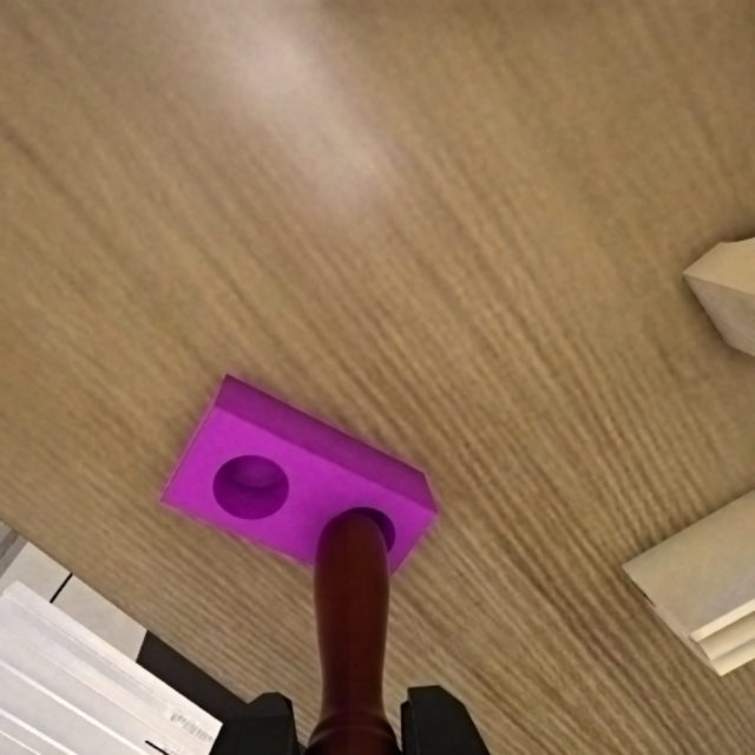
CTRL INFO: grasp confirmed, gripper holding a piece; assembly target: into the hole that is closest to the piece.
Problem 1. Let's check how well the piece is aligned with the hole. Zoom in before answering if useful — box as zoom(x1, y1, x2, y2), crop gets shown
zoom(130, 355, 530, 755)
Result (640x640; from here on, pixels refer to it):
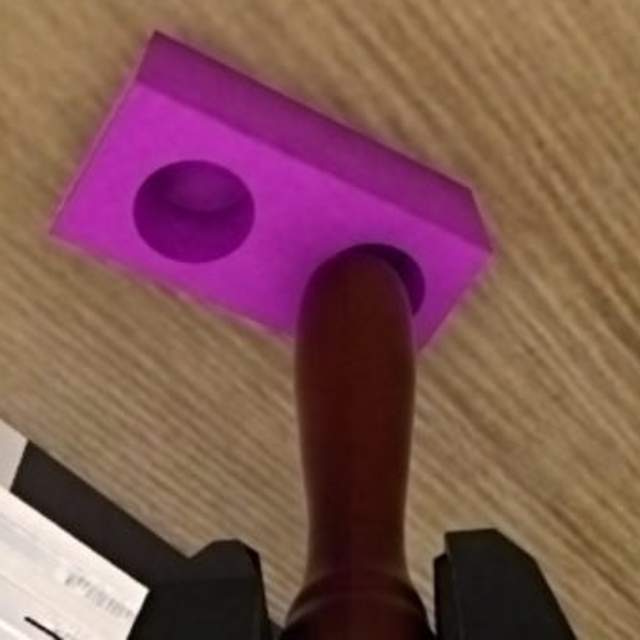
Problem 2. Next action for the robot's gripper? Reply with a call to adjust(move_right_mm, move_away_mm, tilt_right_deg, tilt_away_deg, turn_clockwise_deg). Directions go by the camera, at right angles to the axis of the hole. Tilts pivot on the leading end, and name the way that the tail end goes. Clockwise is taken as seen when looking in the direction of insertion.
adjust(2.6, 2.3, 3, 0, 0)
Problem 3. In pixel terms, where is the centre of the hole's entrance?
(369,291)
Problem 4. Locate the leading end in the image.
(354,291)
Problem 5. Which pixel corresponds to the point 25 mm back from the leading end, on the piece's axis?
(354,402)
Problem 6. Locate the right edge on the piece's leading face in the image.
(403,287)
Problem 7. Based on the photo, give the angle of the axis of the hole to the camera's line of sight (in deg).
37 deg
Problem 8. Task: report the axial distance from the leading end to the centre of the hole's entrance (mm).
2.6 mm
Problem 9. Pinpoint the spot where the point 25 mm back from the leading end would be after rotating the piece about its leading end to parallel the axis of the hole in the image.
(364,401)
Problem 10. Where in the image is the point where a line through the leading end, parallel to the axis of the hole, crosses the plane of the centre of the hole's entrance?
(353,282)
